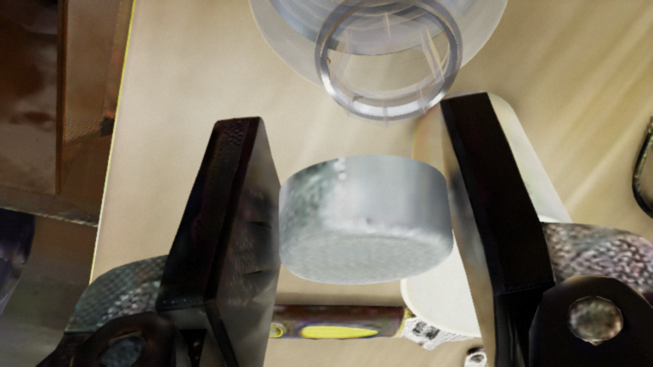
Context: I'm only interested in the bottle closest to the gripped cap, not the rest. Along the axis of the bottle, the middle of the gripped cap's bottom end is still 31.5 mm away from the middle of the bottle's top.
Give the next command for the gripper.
Swing the gripped cap's rear end 23° to the near side, pivoting on its leading end. Move the gripped cap 6 mm right and 2 mm to the far side. Then slide it straight on.

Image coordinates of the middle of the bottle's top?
(387, 83)

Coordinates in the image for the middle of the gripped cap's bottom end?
(362, 193)

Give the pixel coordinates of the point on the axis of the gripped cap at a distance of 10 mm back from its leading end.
(368, 255)

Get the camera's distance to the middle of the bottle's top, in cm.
13.1 cm

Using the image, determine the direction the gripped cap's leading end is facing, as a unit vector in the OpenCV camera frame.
[-0.06, -0.91, 0.41]

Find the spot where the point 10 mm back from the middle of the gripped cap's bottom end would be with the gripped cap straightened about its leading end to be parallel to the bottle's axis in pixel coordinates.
(364, 241)

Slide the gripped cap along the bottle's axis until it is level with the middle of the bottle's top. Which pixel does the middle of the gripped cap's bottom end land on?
(356, 77)

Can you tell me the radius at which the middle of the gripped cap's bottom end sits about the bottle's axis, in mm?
6 mm
